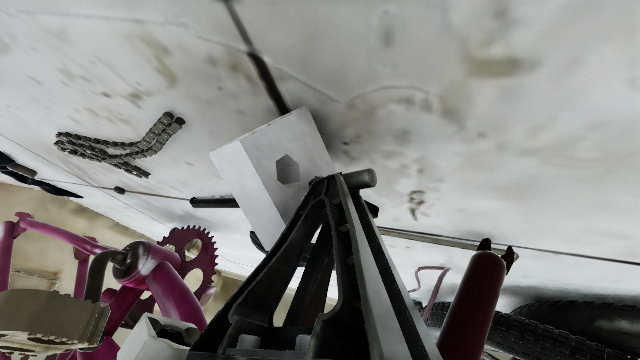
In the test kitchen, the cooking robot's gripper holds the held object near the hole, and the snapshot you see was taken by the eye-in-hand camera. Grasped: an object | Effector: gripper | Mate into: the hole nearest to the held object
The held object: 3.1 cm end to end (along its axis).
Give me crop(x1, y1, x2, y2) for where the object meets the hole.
crop(210, 120, 380, 290)
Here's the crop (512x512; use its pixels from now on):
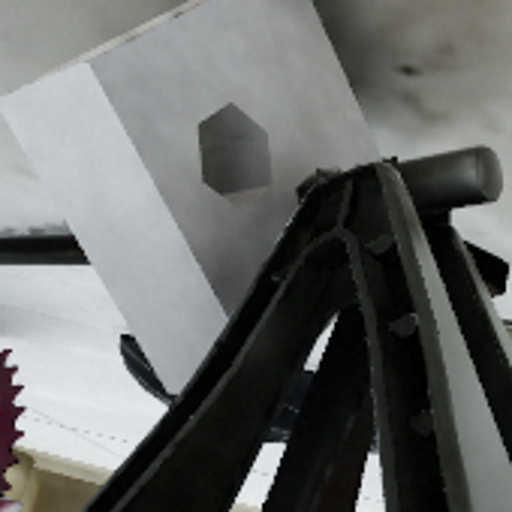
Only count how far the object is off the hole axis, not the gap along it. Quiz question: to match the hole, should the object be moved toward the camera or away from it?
Toward it
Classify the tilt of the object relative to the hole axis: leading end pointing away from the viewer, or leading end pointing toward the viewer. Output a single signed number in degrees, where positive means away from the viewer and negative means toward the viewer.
-5.9
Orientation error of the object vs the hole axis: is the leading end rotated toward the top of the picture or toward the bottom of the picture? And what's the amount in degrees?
down, 1.1 degrees
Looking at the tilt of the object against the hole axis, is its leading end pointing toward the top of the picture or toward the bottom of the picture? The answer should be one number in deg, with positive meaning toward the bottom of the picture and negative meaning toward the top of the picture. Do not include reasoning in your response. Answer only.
1.1
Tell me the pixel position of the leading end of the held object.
(312, 206)
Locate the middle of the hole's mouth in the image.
(236, 156)
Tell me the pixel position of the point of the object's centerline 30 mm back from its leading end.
(482, 174)
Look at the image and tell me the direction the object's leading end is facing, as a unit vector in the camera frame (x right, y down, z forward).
[-0.80, 0.17, 0.57]
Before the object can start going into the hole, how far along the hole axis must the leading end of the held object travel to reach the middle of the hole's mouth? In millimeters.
7 mm
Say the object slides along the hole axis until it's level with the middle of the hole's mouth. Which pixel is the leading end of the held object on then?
(282, 211)
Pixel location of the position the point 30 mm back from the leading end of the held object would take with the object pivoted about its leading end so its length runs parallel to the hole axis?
(473, 181)
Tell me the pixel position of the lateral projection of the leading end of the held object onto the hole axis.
(266, 149)
